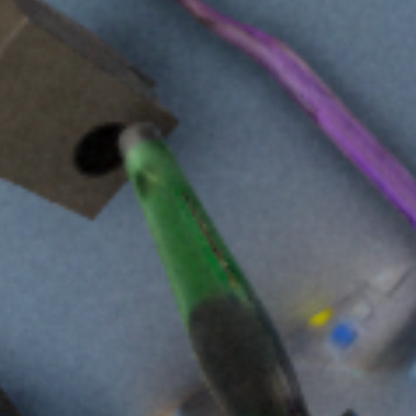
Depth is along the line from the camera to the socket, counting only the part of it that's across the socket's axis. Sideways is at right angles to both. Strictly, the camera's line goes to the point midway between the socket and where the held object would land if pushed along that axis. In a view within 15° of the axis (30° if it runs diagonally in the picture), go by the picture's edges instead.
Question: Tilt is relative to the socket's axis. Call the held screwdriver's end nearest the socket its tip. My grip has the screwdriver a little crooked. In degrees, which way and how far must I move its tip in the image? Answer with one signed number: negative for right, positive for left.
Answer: 9°
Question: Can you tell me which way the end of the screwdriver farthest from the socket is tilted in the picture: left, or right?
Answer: Left
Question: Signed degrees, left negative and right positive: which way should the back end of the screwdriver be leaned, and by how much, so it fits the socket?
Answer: +9°
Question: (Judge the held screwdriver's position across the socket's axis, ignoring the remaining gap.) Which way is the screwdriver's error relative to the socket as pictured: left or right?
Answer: Right
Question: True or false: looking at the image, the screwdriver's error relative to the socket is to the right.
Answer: True
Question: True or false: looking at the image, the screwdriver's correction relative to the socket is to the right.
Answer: False
